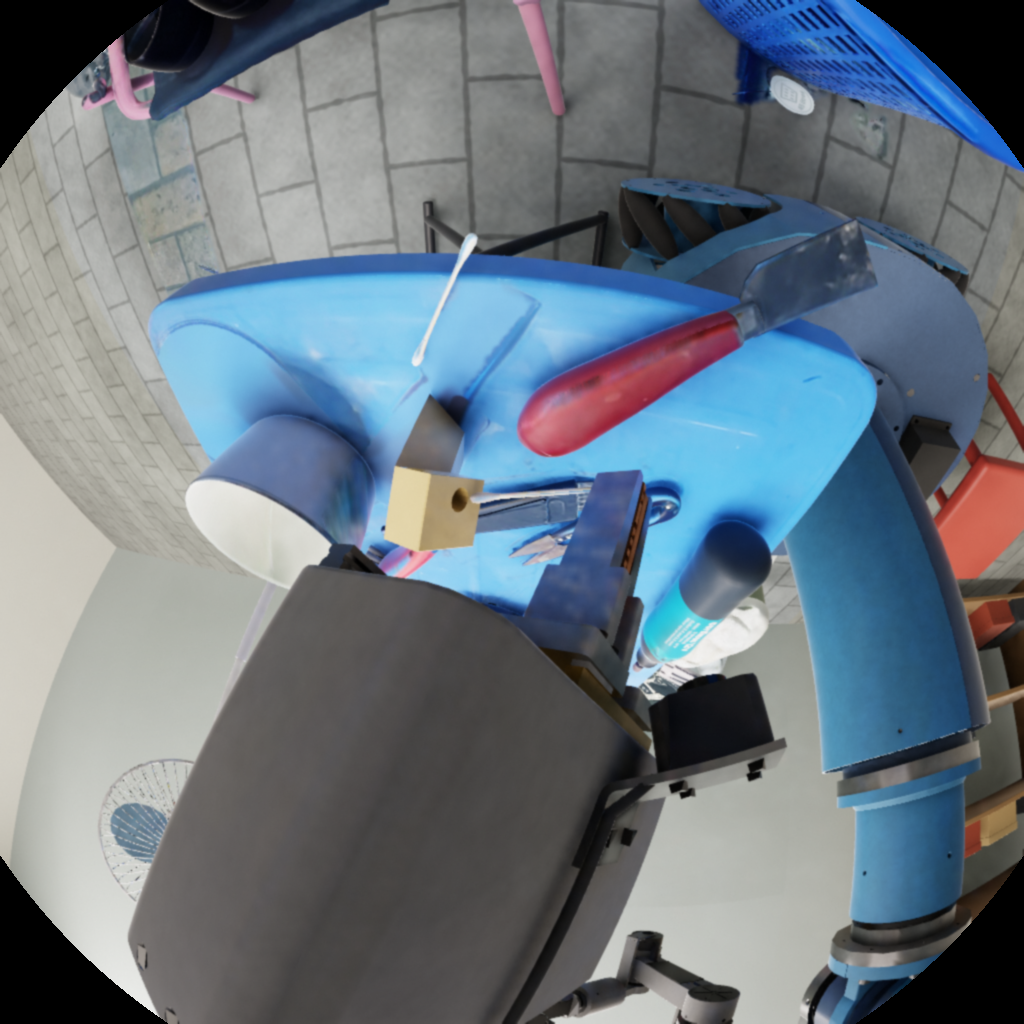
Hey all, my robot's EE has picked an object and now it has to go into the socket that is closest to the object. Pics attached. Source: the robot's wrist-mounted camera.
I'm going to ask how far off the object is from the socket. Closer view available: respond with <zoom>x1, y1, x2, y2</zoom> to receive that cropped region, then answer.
<zoom>450, 460, 550, 560</zoom>
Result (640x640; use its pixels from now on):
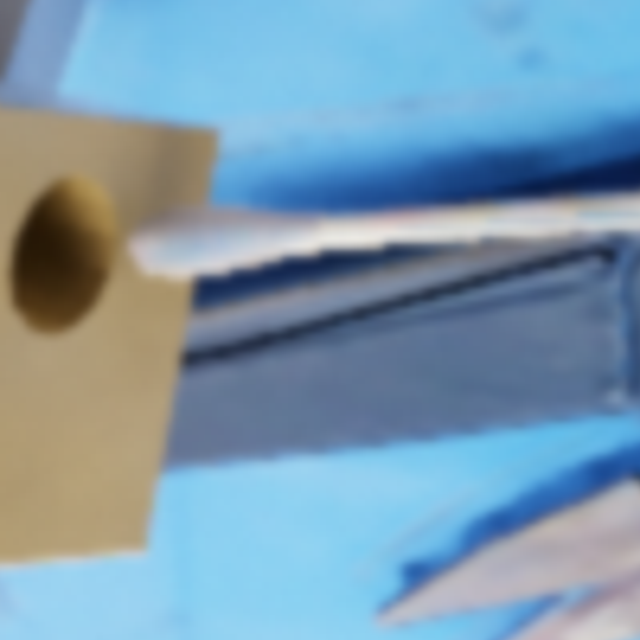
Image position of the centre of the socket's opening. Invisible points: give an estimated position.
(64, 255)
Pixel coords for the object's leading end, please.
(137, 245)
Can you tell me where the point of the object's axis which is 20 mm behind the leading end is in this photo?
(392, 225)
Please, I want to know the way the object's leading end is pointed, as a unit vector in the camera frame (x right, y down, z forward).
[-0.84, 0.04, 0.55]
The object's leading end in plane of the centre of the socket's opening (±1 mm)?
Yes
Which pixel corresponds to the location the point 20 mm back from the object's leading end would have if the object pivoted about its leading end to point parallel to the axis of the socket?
(391, 309)
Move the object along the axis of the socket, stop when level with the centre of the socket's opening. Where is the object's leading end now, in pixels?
(133, 244)
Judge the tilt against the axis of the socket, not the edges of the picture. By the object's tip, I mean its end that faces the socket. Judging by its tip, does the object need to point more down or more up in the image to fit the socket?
up
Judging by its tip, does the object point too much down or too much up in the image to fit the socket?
down
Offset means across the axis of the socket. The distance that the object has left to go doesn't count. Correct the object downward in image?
Yes
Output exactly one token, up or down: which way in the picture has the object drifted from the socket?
up
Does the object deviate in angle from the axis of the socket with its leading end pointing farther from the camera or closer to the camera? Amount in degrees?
4 deg farther
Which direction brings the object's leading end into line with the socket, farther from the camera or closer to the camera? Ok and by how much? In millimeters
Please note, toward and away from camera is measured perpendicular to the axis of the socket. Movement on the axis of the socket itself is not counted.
6.9 mm closer
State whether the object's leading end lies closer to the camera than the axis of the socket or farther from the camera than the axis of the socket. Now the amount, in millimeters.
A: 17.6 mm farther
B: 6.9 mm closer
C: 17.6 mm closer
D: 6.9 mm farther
D
